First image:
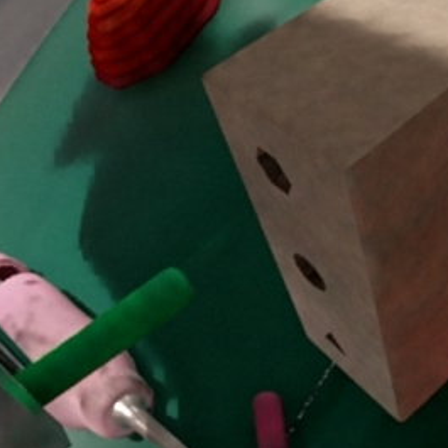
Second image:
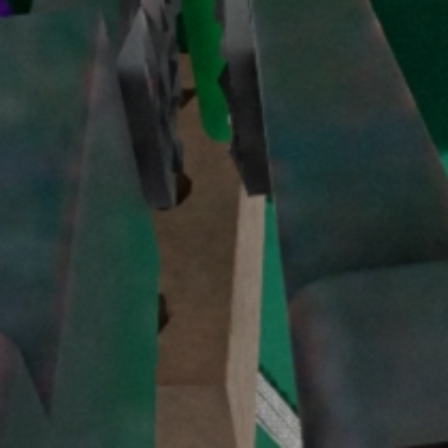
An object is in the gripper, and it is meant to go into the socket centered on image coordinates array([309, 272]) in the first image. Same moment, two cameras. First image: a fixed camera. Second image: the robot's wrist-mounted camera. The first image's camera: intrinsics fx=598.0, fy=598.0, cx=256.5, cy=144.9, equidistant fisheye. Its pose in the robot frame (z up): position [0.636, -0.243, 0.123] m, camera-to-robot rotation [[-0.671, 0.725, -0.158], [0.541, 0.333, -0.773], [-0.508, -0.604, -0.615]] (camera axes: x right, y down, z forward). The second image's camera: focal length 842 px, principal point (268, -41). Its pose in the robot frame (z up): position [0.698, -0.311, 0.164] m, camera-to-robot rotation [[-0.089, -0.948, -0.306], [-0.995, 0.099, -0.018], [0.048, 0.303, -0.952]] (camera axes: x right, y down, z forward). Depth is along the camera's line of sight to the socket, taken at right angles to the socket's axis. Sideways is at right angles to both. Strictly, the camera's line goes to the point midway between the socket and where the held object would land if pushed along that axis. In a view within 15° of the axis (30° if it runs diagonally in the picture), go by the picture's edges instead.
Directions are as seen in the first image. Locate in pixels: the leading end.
(186, 280)

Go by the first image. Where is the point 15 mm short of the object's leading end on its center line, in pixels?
(100, 341)

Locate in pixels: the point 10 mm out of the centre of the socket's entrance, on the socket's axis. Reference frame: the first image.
(252, 317)

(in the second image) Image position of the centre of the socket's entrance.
(167, 190)

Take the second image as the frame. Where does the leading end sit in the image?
(228, 130)

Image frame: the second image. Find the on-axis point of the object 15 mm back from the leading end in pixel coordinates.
(214, 41)

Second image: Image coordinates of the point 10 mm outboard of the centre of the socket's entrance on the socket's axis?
(157, 139)

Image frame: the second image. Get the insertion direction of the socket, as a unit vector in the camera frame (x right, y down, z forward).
[0.07, 0.84, 0.53]

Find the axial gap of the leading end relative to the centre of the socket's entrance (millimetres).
13.5

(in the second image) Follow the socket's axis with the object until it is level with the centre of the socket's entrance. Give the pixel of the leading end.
(237, 201)

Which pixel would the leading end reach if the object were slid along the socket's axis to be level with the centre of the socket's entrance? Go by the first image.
(261, 224)

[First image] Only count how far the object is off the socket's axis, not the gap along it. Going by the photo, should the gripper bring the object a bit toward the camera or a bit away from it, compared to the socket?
A bit toward the camera, 4.6 mm.

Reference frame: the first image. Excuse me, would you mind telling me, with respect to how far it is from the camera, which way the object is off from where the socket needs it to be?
Too far from the camera

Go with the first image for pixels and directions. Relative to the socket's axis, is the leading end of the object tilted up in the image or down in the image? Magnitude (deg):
0°

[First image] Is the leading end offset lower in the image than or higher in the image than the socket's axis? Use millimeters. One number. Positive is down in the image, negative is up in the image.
-9.6

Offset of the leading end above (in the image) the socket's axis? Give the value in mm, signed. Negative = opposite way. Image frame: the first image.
9.6

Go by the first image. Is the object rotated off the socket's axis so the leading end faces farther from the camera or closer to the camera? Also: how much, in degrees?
1° farther

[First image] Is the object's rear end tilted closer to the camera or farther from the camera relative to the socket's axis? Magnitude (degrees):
1° closer

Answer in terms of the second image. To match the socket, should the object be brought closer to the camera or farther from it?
Farther
